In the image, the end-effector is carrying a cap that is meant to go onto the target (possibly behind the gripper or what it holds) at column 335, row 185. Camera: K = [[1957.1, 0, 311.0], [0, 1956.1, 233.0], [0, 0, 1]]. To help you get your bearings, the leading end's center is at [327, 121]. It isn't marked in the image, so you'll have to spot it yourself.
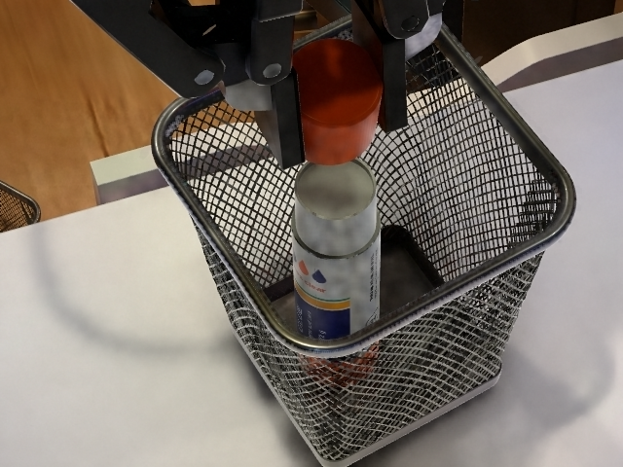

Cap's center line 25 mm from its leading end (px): [333, 81]
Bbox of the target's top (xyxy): [294, 152, 376, 220]
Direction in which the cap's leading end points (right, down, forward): [-0.05, 0.38, 0.92]
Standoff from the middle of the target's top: 24.8 mm
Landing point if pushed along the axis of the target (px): [328, 171]

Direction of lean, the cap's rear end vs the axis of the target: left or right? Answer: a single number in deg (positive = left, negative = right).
-4

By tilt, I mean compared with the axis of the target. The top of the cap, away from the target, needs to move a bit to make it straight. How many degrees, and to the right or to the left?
4° to the left

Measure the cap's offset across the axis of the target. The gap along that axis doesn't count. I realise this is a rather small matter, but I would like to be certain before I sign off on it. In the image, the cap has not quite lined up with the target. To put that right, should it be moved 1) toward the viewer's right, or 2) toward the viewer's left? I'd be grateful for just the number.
1

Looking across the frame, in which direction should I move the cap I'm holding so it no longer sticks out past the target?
To the right.

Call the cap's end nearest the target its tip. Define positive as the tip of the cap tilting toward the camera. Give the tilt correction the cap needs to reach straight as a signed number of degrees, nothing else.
11

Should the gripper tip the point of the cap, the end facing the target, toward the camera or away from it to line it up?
Toward the camera

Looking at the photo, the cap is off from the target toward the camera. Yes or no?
No

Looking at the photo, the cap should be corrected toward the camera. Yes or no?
Yes
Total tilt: 12°
